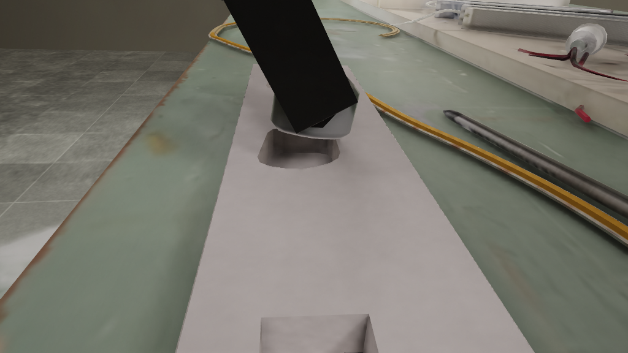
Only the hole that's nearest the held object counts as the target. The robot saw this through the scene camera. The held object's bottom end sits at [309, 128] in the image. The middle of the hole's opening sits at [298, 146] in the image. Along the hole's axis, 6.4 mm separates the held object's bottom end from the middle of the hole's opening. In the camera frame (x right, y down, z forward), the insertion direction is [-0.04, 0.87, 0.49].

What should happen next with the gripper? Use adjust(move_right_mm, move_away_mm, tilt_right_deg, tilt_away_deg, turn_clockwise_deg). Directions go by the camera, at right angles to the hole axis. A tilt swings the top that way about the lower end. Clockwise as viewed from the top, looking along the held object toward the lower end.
adjust(-2.9, 2.1, -8, -11, 0)
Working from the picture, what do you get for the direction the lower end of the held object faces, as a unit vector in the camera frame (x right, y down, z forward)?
[-0.17, 0.93, 0.31]
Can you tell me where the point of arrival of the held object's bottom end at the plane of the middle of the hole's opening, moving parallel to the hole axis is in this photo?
[308, 149]
